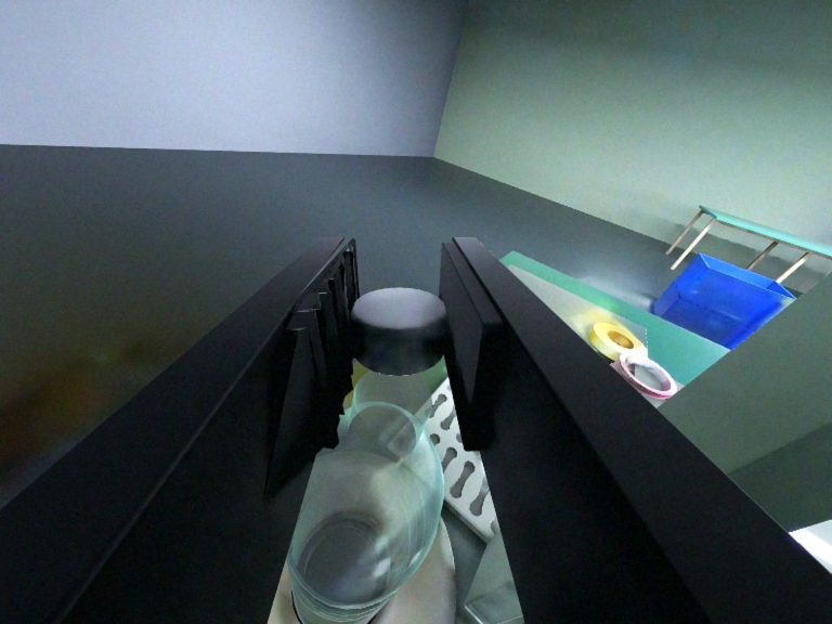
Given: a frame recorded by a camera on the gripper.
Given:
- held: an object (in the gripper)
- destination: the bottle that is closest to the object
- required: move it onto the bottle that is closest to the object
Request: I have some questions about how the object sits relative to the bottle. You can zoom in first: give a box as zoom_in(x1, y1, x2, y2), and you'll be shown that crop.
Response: zoom_in(300, 270, 510, 480)
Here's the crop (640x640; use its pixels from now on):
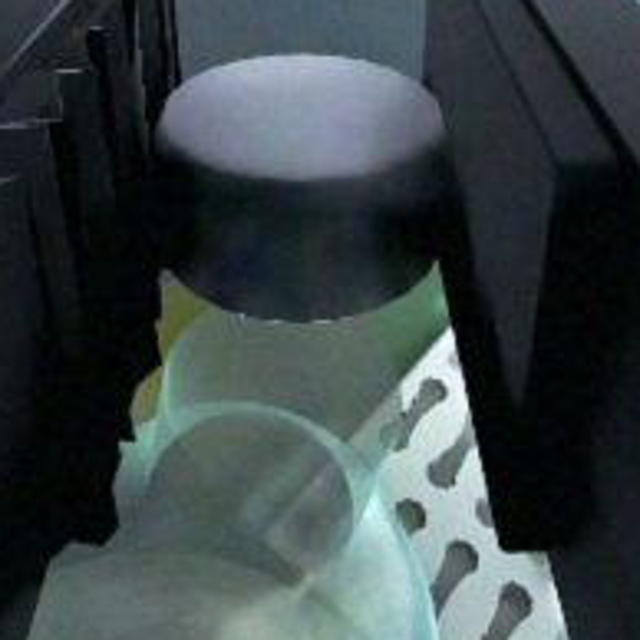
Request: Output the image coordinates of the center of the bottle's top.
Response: (285, 386)
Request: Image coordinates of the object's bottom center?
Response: (302, 242)
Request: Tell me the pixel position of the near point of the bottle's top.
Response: (255, 498)
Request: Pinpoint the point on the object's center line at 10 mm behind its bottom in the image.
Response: (302, 146)
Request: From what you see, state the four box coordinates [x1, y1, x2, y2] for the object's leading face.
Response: [165, 175, 437, 332]
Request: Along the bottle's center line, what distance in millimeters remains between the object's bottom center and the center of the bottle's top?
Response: 9.6 mm
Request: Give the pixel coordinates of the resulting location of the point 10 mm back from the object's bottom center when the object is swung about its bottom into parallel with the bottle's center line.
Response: (324, 160)
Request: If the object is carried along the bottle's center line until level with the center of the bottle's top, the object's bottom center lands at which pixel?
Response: (284, 310)
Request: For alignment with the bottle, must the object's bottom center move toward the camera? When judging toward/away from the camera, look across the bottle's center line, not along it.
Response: yes
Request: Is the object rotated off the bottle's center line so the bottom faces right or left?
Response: right
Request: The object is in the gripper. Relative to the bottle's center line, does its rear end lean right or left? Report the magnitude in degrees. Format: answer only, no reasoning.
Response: left, 13 degrees
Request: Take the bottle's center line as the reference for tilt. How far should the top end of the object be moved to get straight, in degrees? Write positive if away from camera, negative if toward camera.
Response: -9°
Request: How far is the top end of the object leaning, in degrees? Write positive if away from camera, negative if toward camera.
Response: +9°
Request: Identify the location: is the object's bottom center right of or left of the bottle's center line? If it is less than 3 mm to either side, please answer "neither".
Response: neither
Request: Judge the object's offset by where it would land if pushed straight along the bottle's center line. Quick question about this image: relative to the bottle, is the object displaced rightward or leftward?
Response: It's displaced leftward.
